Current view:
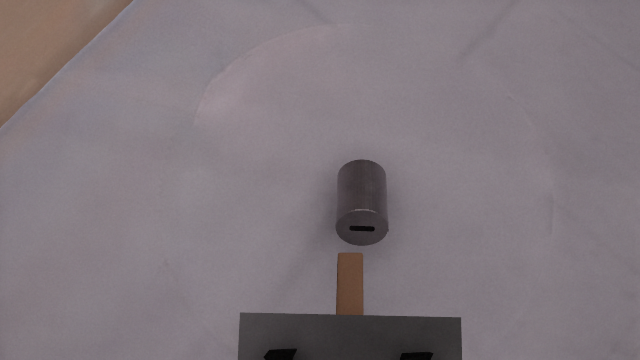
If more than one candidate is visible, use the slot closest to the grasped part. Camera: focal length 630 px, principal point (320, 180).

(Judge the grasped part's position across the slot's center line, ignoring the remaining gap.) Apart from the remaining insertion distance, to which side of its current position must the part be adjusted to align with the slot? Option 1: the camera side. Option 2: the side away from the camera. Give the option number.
2
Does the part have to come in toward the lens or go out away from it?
out
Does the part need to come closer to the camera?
No.
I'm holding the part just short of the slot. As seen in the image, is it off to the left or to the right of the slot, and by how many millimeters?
To the left, 4.0 mm
